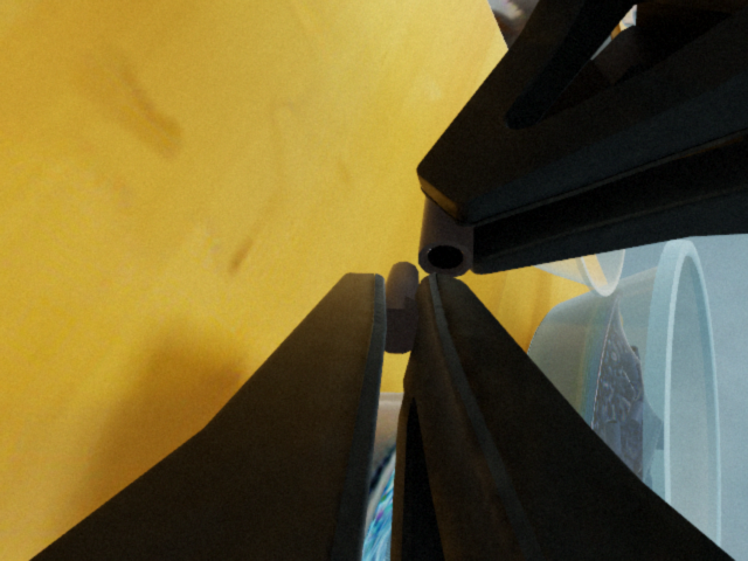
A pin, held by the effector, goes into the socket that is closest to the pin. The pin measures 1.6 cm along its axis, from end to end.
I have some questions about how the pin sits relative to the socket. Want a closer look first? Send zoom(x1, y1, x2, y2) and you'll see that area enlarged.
zoom(310, 200, 540, 430)
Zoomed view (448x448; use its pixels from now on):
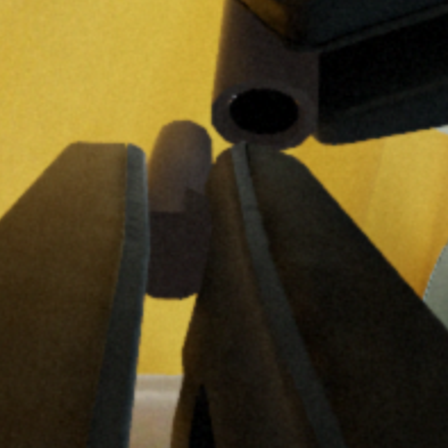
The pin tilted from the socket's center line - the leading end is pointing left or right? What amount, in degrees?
left, 1°
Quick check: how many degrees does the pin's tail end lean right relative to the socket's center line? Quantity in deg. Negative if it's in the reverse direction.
1
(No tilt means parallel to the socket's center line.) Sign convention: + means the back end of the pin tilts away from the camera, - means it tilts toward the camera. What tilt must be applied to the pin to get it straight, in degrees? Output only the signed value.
+23
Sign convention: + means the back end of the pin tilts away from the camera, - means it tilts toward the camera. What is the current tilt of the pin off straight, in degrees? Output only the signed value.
-23
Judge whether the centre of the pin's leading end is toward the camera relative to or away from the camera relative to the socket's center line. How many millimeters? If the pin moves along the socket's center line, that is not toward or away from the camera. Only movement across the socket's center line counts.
away, 0.5 mm
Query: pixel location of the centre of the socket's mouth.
[263, 117]
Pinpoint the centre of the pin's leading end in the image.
[183, 146]
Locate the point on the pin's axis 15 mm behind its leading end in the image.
[168, 248]
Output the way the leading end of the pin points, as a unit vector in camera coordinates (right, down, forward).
[0.12, -0.44, 0.89]
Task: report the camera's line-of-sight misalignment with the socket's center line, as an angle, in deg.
47°
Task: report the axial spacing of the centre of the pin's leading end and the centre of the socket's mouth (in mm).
3.5 mm
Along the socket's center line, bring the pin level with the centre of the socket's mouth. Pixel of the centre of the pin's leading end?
[188, 113]
